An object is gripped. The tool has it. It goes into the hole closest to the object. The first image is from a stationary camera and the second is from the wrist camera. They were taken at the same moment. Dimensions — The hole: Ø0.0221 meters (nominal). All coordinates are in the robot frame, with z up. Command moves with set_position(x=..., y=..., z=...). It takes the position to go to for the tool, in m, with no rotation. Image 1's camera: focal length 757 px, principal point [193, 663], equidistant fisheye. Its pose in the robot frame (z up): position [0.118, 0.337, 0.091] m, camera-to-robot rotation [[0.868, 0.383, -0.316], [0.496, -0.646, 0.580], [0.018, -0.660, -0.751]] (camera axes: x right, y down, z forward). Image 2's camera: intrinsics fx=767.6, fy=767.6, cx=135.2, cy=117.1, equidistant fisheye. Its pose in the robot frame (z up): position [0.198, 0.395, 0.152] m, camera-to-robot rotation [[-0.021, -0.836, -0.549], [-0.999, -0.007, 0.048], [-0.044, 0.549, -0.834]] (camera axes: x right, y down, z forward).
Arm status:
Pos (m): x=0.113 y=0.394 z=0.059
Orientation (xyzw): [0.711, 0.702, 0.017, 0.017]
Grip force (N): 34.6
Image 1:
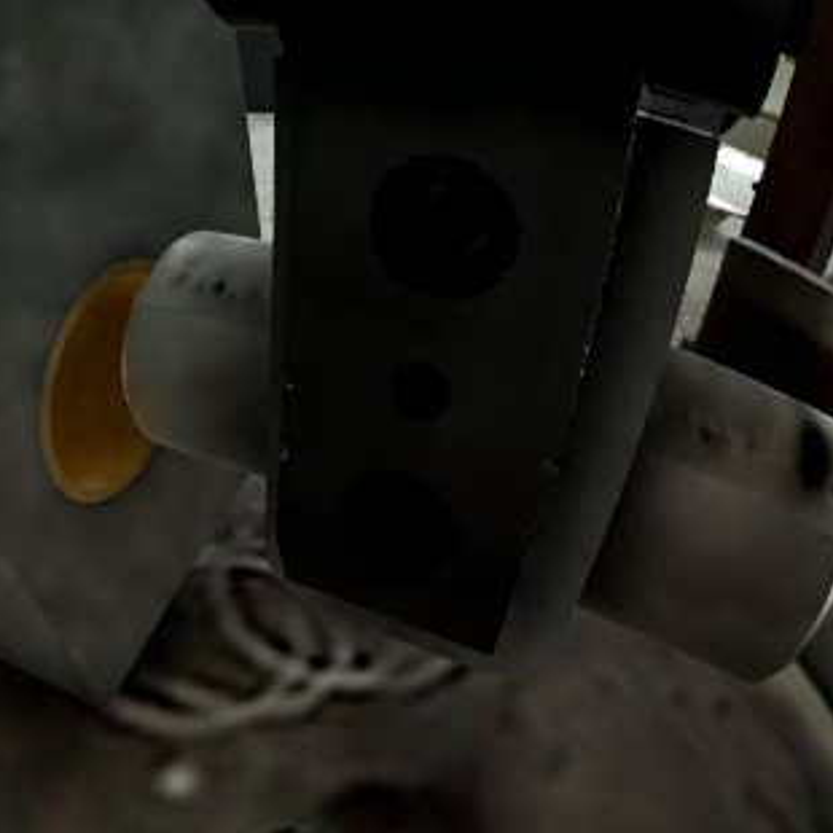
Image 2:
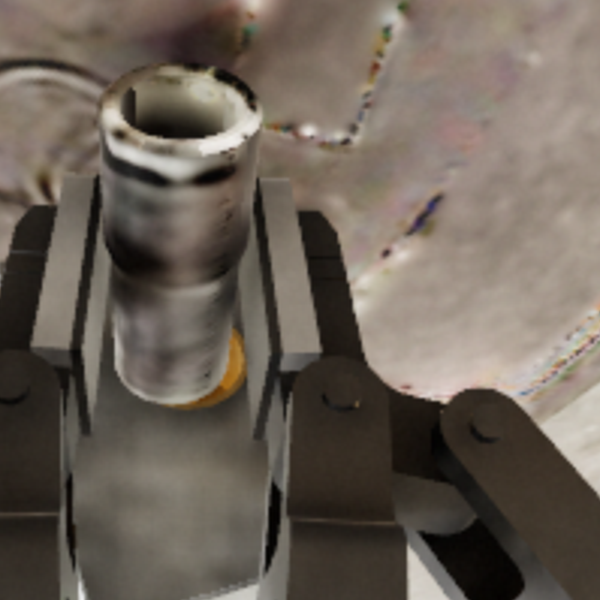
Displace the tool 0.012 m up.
set_position(x=0.113, y=0.394, z=0.071)
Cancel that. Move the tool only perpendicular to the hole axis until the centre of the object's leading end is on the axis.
set_position(x=0.113, y=0.391, z=0.054)
